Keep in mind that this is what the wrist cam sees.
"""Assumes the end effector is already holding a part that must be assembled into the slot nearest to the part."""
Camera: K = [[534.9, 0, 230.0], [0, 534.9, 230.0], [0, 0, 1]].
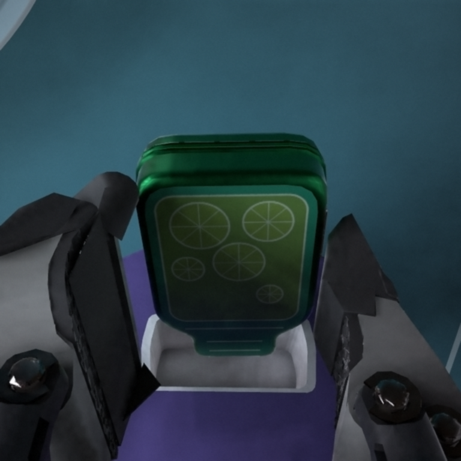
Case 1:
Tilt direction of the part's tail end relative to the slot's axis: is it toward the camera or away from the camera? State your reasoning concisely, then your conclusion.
If it were straight, the part would be seen about 25° from end-on
It's seen about 37° from end-on
Its tail end leans 37 - 25 = 12° away from the camera, so its leading end points toward the camera
Answer: Away

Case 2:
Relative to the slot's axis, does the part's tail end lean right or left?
Left

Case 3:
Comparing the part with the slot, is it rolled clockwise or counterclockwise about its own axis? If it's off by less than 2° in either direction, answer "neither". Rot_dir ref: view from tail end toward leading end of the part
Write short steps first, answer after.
Across its leading end, its midline runs from (196, 336) to (273, 335)
Matched to the slot, that would run from (196, 336) to (273, 335)
So it's rolled about 0°
Answer: neither

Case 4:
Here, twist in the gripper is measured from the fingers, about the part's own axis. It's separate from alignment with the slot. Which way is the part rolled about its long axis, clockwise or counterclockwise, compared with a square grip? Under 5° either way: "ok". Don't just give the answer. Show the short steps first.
Across its leading end, its midline runs from (196, 336) to (273, 335)
Square in the fingers, that would run from (196, 336) to (273, 335)
So it's rolled about 0°
Answer: ok

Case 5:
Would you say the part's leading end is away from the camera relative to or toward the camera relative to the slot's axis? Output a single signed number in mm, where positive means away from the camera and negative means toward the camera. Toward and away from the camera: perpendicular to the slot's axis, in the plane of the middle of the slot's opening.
4.2

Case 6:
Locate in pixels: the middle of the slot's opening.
(229, 351)

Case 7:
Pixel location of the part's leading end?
(234, 335)

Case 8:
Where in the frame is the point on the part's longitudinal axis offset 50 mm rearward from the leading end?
(231, 202)

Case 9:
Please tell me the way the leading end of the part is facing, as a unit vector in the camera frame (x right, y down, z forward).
[0.02, 0.74, 0.67]

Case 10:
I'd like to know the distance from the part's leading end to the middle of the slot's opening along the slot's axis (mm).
2.2 mm

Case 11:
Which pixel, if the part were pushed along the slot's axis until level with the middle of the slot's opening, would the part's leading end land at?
(234, 338)

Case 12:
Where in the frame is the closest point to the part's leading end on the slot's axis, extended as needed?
(229, 348)

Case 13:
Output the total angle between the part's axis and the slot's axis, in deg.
13°
